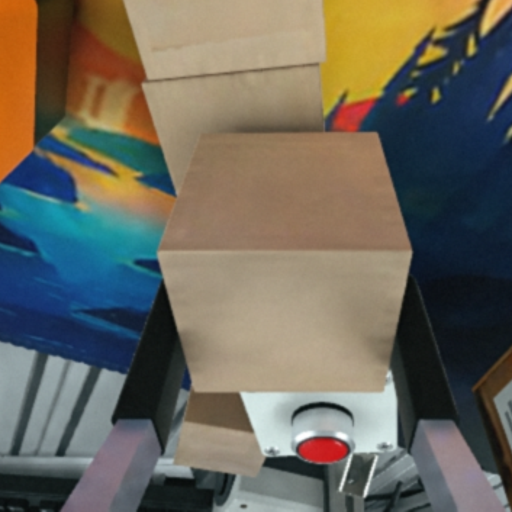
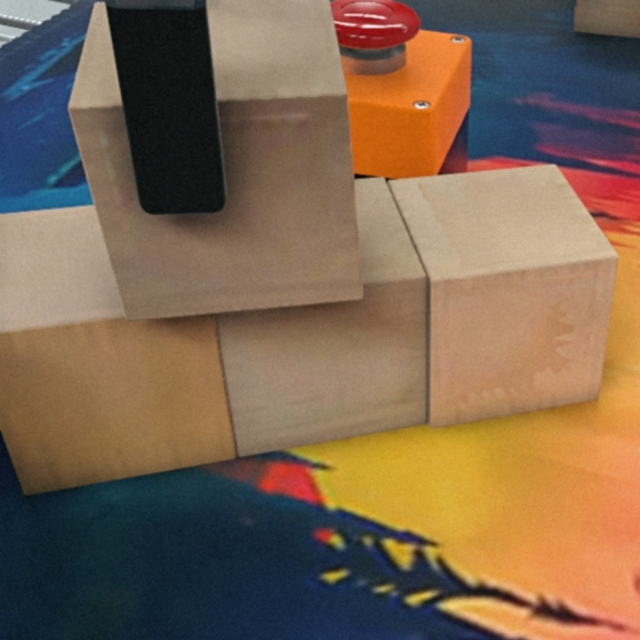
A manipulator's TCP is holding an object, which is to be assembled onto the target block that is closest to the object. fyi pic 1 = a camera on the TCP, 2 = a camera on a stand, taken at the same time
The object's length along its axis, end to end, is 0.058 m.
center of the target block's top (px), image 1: [244, 154]
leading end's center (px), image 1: [289, 203]
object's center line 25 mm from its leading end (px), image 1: [288, 249]
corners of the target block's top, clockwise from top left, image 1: [139, 82], [319, 63], [331, 214], [185, 225]
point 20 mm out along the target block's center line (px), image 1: [237, 184]
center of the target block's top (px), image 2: [307, 233]
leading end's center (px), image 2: [246, 247]
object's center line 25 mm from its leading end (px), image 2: [233, 167]
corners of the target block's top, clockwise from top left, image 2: [194, 193], [384, 175], [428, 275], [211, 303]
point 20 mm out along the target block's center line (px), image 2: [301, 173]
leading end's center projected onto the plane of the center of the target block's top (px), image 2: [249, 267]
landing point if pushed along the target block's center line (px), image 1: [290, 193]
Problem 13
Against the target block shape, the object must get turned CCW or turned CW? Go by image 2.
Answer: CCW
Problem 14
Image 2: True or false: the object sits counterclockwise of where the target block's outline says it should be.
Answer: False.
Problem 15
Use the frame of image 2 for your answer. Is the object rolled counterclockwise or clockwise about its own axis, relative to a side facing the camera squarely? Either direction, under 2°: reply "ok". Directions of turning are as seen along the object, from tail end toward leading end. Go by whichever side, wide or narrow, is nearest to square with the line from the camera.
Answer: clockwise
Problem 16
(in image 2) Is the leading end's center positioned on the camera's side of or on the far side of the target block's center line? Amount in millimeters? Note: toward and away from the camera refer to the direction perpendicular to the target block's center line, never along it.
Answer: 16.0 mm to the camera's side
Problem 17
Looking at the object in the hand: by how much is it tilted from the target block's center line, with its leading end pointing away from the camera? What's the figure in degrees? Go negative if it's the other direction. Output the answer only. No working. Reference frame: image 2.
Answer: 1
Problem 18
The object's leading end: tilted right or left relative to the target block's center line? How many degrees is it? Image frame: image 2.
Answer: 1° right
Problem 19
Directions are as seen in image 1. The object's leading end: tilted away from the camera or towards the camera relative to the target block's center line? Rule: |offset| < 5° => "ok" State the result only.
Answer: ok
